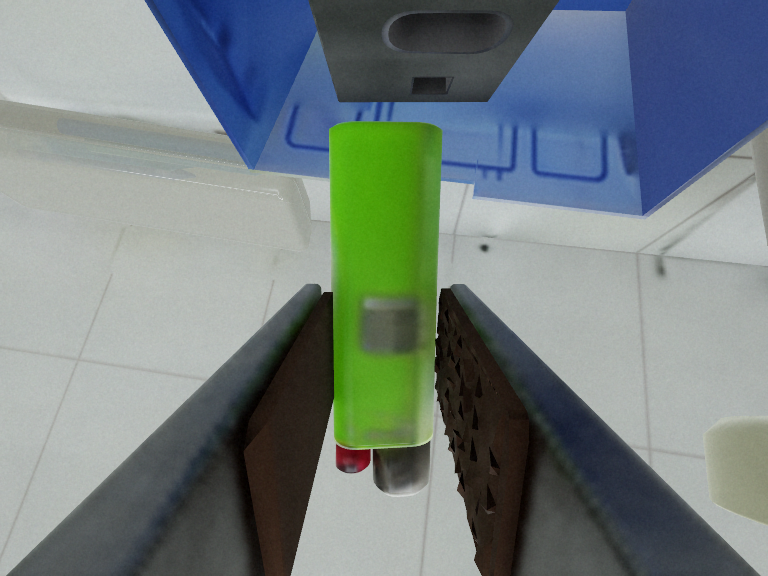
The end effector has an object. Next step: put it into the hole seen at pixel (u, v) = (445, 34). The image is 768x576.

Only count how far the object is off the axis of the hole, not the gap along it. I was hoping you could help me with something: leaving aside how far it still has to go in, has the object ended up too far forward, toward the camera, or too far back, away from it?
forward

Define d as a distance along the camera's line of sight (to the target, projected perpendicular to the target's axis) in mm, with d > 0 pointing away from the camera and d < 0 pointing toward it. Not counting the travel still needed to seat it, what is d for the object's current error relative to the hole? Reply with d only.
-5.4

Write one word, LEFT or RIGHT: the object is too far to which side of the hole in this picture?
LEFT

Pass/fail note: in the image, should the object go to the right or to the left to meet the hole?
To the right

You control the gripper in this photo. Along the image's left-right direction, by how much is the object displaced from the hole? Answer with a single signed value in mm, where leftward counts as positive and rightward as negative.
+13.4 mm
